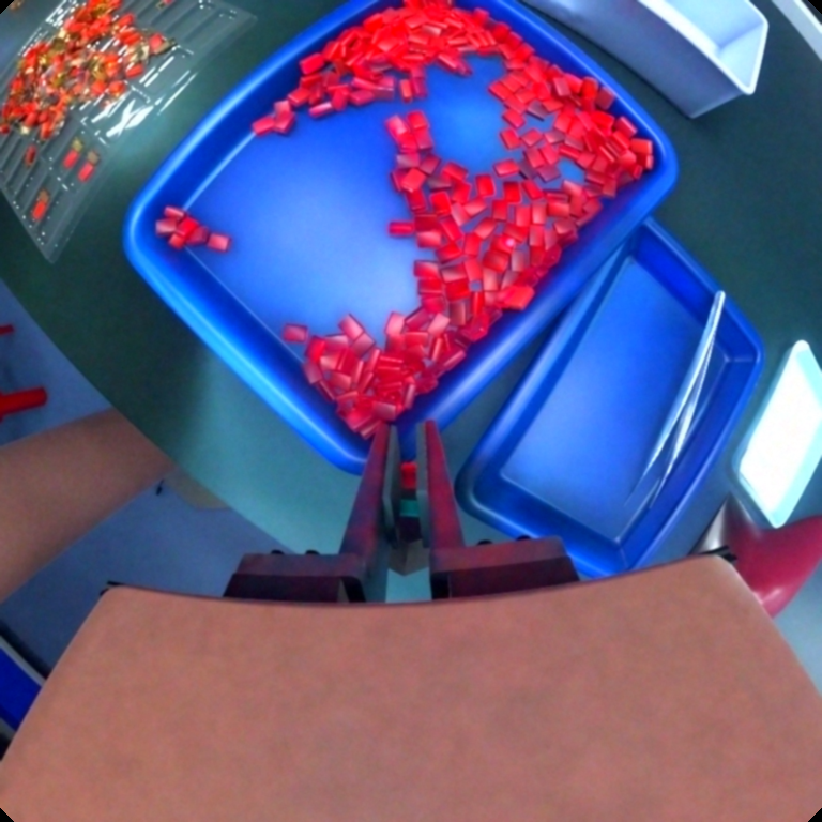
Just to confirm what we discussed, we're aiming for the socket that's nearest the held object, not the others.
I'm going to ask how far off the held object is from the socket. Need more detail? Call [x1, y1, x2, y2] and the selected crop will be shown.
[360, 430, 470, 540]
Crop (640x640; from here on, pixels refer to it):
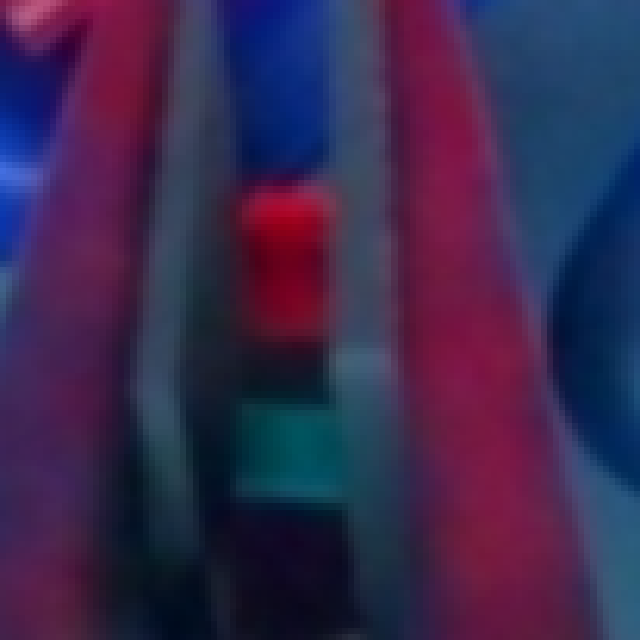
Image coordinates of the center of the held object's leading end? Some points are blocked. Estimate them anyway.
(291,311)
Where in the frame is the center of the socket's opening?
(287,452)
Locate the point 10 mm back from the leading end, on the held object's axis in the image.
(306,224)
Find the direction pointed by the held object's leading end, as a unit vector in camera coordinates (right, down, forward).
[-0.10, 0.71, 0.70]
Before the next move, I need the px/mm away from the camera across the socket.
9.6
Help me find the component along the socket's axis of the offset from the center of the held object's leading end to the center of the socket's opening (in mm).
8.5 mm
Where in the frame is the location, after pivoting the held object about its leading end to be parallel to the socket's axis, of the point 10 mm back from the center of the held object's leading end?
(308,195)
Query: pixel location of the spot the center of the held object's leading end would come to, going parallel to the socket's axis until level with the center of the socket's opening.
(278,403)
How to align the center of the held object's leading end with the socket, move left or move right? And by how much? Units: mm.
Right, 1.1 mm
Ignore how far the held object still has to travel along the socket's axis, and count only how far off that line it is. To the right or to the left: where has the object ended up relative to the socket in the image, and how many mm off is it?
To the left, 1.1 mm
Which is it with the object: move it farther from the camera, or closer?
Move it closer to the camera, 5.1 mm.
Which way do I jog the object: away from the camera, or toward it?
toward
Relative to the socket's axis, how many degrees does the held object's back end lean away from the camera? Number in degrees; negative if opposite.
-16
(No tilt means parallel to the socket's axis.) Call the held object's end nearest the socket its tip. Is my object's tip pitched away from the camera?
Yes.
